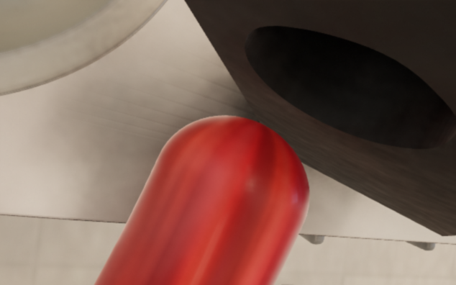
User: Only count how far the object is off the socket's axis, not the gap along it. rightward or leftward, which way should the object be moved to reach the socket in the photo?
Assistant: rightward
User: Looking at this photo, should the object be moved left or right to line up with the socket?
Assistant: It should be moved right.
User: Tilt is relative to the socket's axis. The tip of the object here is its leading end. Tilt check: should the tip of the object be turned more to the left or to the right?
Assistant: left
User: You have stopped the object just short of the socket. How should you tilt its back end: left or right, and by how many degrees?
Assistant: Right, 5°
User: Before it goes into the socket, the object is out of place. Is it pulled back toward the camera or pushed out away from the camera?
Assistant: Pushed out
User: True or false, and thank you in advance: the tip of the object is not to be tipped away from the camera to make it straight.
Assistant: False
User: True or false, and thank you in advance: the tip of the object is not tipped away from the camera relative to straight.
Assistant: True
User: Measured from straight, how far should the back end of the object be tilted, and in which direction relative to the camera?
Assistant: 12°, toward the camera
